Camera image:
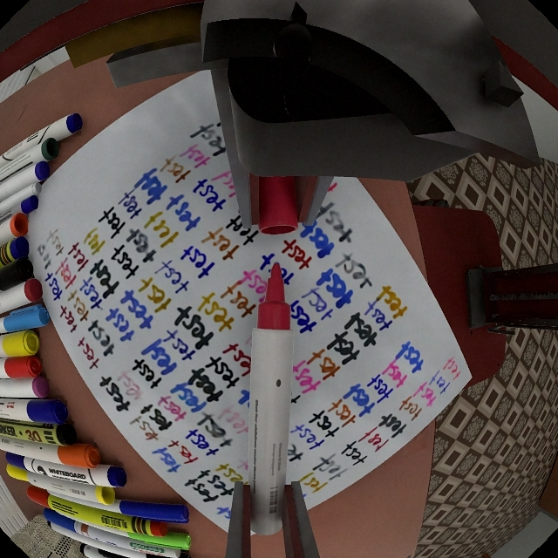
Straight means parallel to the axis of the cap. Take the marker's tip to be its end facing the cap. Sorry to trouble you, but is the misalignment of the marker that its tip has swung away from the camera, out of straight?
Yes

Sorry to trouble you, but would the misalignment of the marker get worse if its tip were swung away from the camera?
Yes

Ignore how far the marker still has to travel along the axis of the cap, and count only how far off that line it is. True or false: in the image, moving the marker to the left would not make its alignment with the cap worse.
False

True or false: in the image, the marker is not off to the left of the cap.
False

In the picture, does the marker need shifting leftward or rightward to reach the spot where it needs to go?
It needs shifting rightward.

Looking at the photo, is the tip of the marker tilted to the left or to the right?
To the right.

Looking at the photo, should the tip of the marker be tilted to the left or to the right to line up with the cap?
To the left.

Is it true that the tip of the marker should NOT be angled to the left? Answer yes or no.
no
